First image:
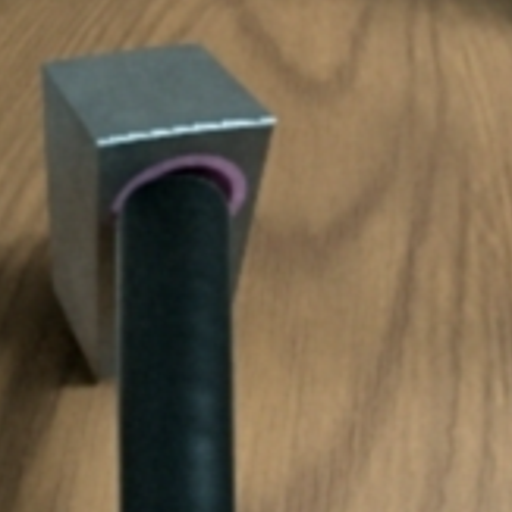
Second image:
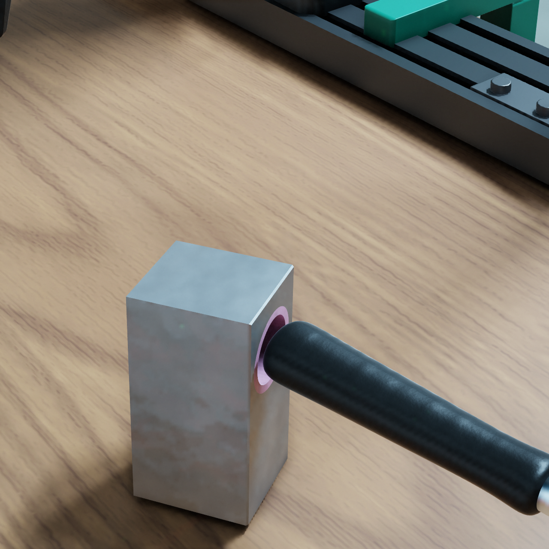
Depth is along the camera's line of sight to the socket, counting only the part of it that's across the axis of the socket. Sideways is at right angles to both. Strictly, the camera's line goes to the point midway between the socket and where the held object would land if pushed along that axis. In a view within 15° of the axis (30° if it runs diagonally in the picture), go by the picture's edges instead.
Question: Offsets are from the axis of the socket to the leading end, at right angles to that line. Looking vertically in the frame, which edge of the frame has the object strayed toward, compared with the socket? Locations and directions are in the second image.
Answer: The top edge

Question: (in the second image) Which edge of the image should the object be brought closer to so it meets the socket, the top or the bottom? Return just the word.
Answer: bottom

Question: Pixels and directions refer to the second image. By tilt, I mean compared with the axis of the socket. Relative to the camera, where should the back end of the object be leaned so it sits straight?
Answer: Away from the camera

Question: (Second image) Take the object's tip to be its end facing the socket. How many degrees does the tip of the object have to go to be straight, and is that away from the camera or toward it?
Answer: 18°, toward the camera

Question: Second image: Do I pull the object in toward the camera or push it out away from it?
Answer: Push it out away from the camera, 4.4 mm.

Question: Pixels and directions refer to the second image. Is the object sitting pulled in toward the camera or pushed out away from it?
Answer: Pulled in toward the camera, 4.4 mm.

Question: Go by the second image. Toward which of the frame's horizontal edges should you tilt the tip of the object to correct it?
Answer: Toward the bottom edge

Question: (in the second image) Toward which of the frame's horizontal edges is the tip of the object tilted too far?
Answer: Toward the top edge

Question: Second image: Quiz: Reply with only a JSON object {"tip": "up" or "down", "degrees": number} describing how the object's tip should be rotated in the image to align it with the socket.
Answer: {"tip": "down", "degrees": 13}
